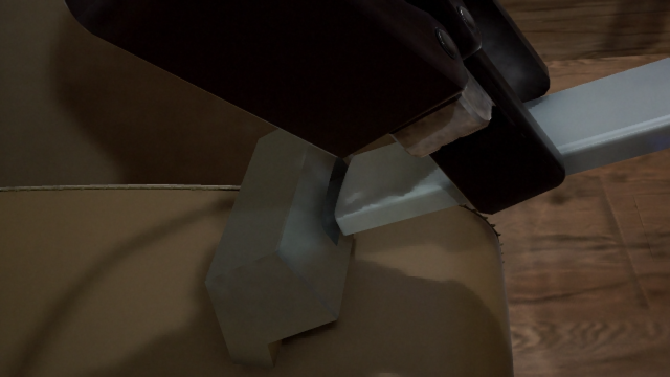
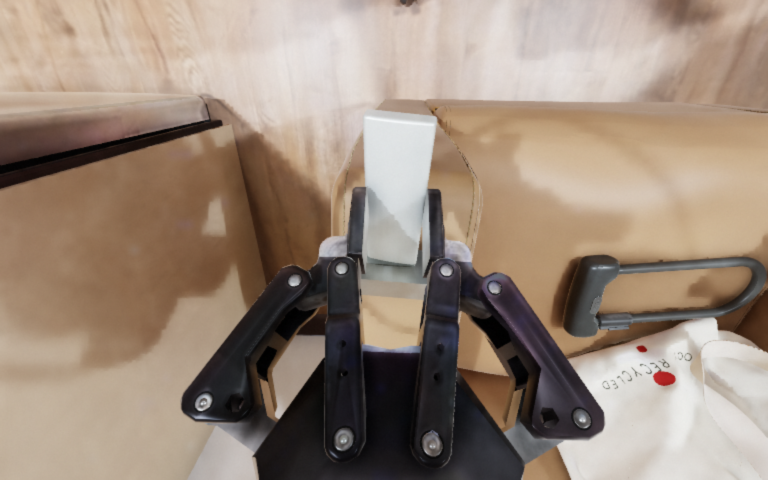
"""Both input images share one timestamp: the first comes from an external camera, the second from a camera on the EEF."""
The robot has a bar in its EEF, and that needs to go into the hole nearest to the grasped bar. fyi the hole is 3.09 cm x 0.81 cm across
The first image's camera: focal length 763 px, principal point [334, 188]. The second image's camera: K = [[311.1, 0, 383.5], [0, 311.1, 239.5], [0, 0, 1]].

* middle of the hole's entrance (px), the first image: [336, 196]
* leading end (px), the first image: [346, 191]
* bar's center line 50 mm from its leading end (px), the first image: [536, 136]
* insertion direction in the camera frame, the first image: [-0.82, 0.36, 0.44]
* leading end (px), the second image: [391, 258]
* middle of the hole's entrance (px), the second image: [390, 260]
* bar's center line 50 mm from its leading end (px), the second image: [395, 193]
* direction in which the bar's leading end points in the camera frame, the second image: [-0.02, 0.68, 0.73]
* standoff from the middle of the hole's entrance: 4 mm
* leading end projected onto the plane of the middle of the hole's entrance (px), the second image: [391, 261]
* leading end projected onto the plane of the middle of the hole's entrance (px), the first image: [335, 196]

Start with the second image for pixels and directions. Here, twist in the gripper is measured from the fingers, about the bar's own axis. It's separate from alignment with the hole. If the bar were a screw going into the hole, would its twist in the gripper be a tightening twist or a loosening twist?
It would be a tightening twist of 9 degrees.

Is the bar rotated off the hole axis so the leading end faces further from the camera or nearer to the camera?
nearer

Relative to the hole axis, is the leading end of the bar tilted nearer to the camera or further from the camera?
nearer

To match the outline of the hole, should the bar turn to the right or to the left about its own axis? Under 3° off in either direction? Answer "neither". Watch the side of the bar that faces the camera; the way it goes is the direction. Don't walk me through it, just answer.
right

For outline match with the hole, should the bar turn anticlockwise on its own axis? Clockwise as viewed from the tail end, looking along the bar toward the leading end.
yes
